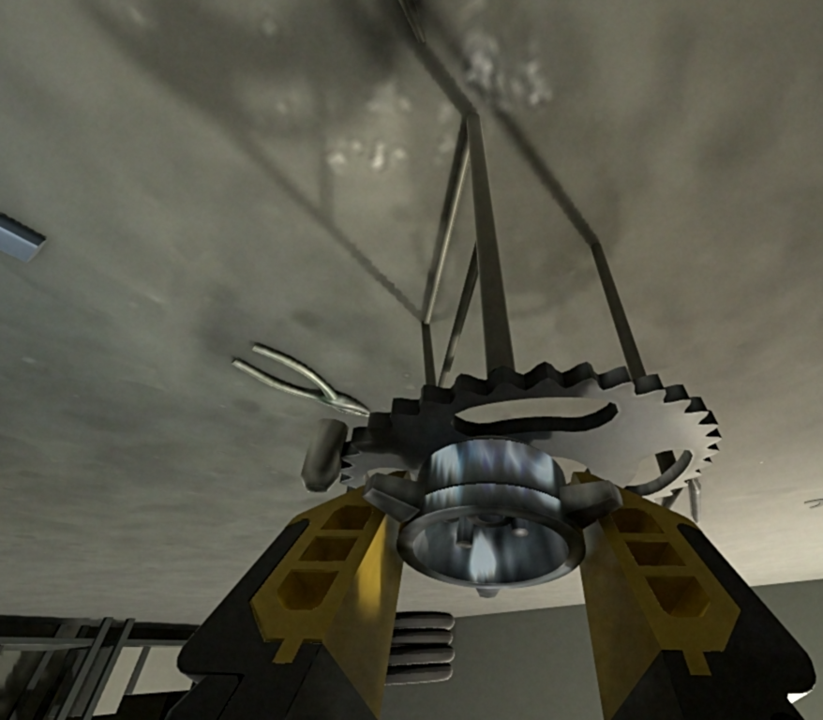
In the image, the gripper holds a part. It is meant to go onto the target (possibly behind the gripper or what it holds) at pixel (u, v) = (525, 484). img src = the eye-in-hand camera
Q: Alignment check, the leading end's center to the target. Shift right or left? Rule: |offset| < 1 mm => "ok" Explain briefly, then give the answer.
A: Leading end at (491, 471), target at (525, 484)
Gap along the axis ≈ 7.0 mm
Pushed straight on, it lands at (490, 453)
Its miss has a component of 31.8 px left
Scale that way ≈ 2.44 px/mm
Offset = 31.8 / 2.44 = 13.0 mm
=> Right
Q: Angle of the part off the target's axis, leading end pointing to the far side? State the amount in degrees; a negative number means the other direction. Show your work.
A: If it were straight, the part would be seen about 67° from end-on
It's seen about 56° from end-on
Its tail end leans 67 - 56 = 11° to the near side, so its leading end points to the far side
=> 11
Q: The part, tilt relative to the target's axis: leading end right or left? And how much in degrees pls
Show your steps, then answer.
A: Leading end at (491, 471)
20 mm back along its center line: (490, 525)
If it were straight, that would be at (495, 529)
The difference has a component of 3.8 px left
At about 3.08 px/mm, that's 3.8 / 3.08 = 1.2 mm
Its tail end leans asin(1.2 / 20) = 3° that way, so its leading end points right
=> Right, 3°
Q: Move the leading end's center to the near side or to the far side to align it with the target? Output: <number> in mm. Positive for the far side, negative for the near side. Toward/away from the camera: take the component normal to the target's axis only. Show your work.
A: Leading end at (491, 471), target at (525, 484)
Gap along the axis ≈ 7.0 mm
Pushed straight on, it lands at (490, 453)
Its miss has a component of 34.0 px to the near side
Scale that way ≈ 0.97 px/mm
Offset = 34.0 / 0.97 = 35.1 mm
=> 35.1
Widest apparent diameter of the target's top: 382 px
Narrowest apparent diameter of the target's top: 151 px
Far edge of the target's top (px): (526, 532)
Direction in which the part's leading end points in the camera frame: [0.04, -0.64, 0.77]
